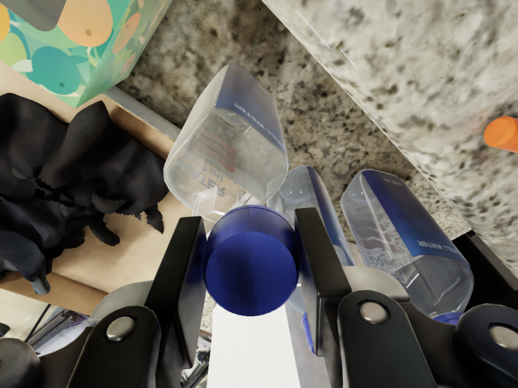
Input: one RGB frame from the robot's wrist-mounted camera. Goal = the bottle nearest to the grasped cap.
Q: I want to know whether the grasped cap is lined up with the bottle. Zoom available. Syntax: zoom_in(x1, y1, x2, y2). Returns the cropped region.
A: zoom_in(130, 120, 360, 350)
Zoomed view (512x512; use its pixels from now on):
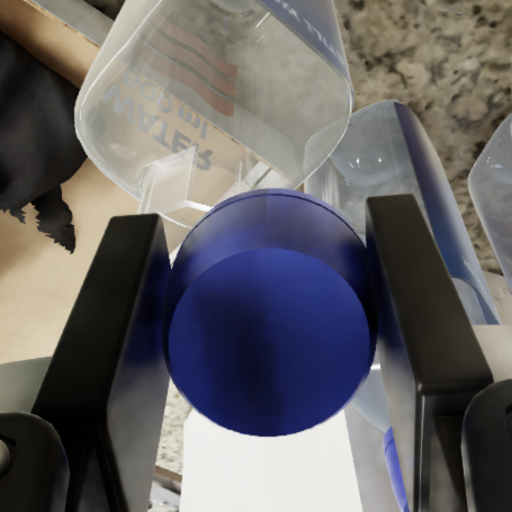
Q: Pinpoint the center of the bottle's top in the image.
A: (194, 251)
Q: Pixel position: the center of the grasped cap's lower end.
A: (272, 283)
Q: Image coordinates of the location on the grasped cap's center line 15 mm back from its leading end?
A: (269, 323)
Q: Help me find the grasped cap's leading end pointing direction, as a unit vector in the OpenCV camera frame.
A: [0.00, -0.16, 0.99]
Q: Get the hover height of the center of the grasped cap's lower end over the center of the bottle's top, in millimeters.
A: 19.3 mm
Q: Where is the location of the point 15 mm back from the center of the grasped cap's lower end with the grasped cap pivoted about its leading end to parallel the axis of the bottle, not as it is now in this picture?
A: (272, 365)
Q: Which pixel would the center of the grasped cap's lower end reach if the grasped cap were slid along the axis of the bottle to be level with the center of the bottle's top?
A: (272, 204)
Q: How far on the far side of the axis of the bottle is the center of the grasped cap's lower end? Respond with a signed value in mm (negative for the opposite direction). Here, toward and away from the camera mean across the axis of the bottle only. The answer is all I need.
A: -13.5
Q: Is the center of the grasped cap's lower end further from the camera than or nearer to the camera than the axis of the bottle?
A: Nearer
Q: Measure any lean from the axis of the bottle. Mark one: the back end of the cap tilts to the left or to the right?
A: left
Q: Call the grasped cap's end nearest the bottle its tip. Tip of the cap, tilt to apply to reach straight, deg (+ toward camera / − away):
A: 27°
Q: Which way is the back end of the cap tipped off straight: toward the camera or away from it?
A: The back end is tipped toward the camera.
